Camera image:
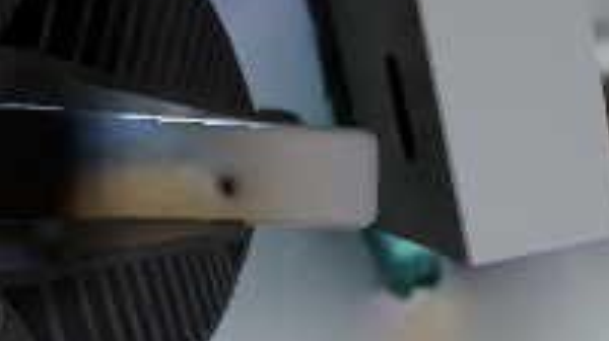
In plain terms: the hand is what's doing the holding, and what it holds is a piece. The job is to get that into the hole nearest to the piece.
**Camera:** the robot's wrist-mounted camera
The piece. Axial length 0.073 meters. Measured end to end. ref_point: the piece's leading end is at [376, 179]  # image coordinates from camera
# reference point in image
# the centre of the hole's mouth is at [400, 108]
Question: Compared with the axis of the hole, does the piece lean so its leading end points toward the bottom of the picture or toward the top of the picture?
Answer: down
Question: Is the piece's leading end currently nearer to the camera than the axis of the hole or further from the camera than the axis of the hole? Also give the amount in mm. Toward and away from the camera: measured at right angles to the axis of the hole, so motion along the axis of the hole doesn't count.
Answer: Hard to tell from this view: probably between 8.0 mm nearer and 2.0 mm further. A closer look or another angle would help.
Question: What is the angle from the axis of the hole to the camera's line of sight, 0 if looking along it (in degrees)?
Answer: 78.4 degrees
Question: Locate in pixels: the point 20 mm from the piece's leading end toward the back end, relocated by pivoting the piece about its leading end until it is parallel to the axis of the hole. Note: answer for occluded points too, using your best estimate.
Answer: [242, 203]
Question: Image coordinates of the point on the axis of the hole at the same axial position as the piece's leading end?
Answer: [355, 114]
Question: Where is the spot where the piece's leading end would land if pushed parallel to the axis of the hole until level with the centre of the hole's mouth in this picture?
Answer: [421, 172]
